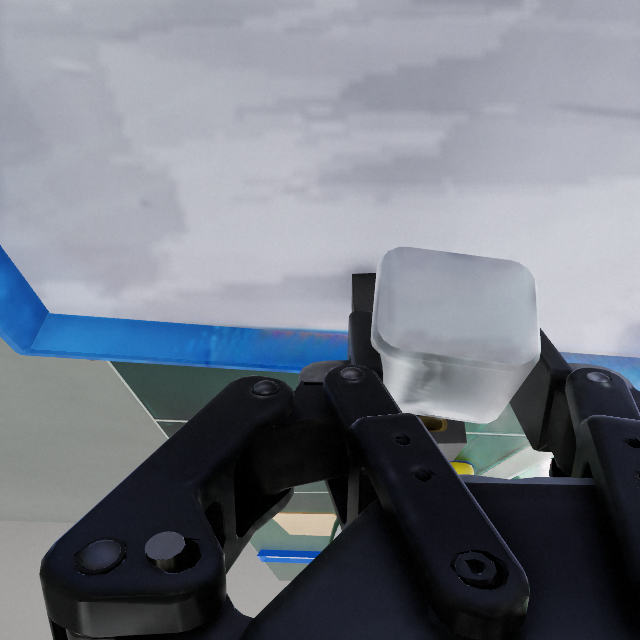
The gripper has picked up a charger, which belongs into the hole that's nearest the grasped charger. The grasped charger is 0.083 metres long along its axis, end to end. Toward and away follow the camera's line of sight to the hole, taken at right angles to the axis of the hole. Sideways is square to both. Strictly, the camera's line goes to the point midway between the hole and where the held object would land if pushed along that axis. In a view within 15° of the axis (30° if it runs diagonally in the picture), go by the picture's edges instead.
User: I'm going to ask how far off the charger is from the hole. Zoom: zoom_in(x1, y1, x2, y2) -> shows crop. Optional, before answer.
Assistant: zoom_in(320, 310, 480, 470)
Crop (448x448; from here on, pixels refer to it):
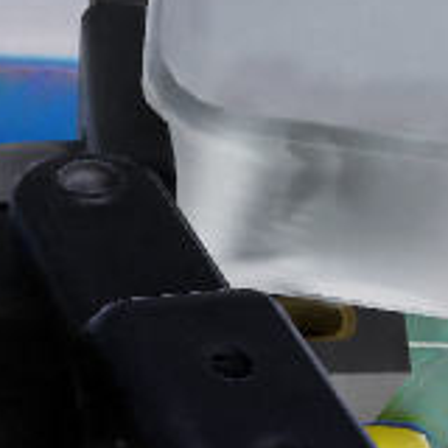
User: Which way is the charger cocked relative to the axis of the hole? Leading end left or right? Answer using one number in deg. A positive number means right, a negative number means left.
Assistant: -1
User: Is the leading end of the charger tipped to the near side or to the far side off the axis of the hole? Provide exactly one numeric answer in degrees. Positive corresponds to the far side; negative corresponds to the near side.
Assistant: -3
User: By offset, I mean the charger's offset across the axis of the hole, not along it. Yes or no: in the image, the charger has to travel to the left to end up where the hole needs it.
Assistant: No
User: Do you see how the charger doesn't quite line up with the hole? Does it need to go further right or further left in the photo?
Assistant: It needs to go further right.
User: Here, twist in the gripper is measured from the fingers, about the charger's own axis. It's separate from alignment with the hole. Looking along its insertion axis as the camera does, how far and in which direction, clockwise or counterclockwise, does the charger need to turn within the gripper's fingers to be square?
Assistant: It needs to turn 5° counterclockwise in the fingers.
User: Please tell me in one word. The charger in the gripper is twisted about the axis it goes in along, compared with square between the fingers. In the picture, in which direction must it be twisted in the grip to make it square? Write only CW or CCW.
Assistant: CCW
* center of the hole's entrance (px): (253, 320)
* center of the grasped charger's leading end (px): (259, 290)
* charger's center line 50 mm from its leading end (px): (328, 134)
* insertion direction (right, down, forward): [0.04, 0.42, 0.91]
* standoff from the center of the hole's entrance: 0.015 m
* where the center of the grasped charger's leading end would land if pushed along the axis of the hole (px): (248, 320)
